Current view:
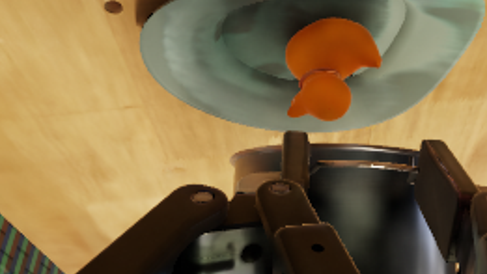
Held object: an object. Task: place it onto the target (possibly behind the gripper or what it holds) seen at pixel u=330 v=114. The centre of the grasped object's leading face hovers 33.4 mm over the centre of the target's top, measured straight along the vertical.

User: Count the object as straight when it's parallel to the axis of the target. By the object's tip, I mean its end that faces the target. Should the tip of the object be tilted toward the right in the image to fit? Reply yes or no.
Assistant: no

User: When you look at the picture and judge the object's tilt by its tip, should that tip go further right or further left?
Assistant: The tip should go further left.

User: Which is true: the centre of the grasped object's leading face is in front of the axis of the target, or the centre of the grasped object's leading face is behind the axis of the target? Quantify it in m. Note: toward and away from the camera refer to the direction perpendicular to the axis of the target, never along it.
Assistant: 0.0088 m in front

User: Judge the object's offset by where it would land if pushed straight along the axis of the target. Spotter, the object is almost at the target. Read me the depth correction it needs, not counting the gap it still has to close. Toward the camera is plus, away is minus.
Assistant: -8.8 mm

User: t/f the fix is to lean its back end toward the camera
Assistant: true
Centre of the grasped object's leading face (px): (341, 165)
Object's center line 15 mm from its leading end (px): (340, 200)
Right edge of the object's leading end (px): (458, 168)
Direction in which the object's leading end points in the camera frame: [0.05, -0.95, 0.30]
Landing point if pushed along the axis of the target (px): (330, 103)
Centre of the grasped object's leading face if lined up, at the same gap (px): (340, 175)
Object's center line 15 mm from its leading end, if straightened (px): (346, 196)
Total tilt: 23 degrees
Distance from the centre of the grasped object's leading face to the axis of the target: 0.0089 m
